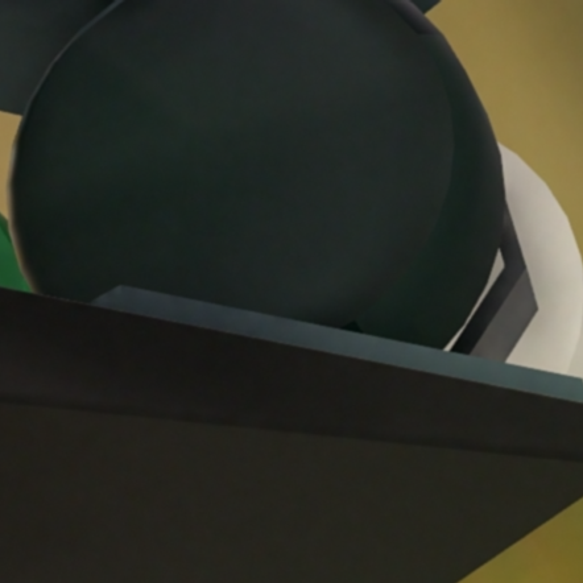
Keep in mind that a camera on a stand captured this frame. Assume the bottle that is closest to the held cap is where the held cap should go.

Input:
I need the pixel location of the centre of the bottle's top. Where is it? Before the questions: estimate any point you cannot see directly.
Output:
(331, 258)
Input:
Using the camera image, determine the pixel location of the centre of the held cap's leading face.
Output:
(268, 216)
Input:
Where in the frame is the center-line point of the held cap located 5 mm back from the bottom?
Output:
(250, 184)
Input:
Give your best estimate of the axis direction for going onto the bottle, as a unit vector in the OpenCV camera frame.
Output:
[0.16, 0.50, 0.85]
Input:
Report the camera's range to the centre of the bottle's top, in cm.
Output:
36.6 cm
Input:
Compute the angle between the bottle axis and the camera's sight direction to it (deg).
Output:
33
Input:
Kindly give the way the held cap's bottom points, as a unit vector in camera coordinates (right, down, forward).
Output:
[0.21, 0.40, 0.89]
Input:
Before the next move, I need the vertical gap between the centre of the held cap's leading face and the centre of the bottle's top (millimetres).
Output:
11.6
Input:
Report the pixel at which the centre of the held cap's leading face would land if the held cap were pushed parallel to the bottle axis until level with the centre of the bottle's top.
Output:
(299, 306)
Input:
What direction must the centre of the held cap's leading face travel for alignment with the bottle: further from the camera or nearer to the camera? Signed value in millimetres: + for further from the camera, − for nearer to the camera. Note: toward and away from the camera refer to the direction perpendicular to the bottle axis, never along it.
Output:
2.8
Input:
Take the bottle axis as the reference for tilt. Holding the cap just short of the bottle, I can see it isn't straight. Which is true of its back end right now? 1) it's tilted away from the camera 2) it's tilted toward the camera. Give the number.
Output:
2
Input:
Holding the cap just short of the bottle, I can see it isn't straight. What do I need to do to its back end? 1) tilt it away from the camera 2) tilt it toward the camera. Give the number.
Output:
1
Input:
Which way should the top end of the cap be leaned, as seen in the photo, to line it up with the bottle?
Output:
Right
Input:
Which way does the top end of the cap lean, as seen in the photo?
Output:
Left
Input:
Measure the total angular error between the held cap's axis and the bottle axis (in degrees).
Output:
7
